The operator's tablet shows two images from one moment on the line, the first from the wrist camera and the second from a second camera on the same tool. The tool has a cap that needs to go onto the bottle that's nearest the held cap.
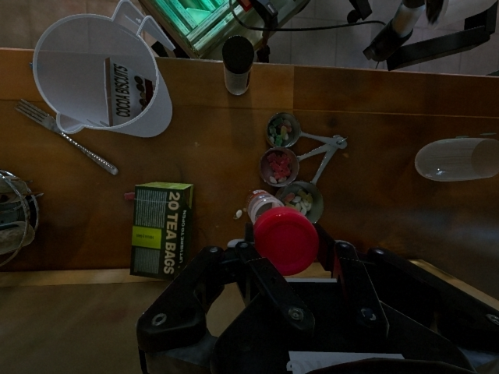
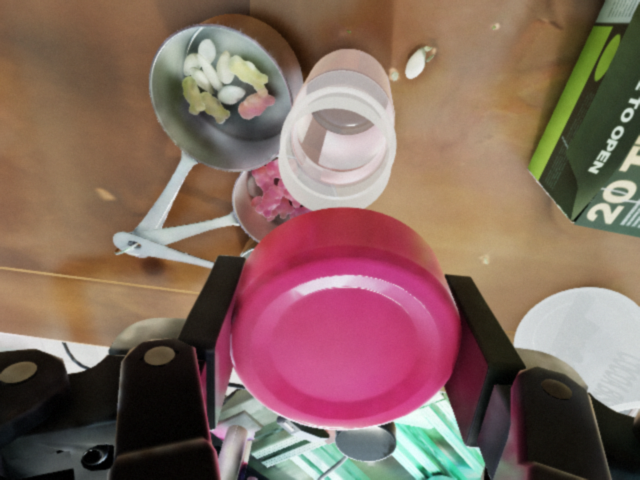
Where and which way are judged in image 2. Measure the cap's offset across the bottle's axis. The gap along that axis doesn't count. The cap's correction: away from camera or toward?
Toward the camera.
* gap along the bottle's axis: 96 mm
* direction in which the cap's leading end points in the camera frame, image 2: [0.01, -0.47, 0.88]
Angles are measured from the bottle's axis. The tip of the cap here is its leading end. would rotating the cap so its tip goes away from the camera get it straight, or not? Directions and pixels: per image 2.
no
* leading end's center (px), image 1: (281, 235)
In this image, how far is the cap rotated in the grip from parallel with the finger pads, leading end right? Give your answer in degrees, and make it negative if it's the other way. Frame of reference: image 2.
0
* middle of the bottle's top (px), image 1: (269, 215)
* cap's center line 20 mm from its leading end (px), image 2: (344, 354)
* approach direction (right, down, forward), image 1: [-0.09, -0.08, 0.99]
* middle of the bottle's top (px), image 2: (337, 149)
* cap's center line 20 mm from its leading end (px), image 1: (286, 246)
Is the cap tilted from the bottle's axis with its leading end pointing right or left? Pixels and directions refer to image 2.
left
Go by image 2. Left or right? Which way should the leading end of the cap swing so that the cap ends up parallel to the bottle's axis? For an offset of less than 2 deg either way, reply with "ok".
right
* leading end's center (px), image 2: (341, 300)
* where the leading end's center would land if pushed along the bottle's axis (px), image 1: (263, 211)
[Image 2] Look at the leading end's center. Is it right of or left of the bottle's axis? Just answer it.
right
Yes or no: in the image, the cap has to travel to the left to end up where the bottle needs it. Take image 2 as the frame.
Yes
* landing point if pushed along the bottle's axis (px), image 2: (353, 164)
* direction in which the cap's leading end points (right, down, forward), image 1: [0.00, -0.14, 0.99]
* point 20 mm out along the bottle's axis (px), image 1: (272, 219)
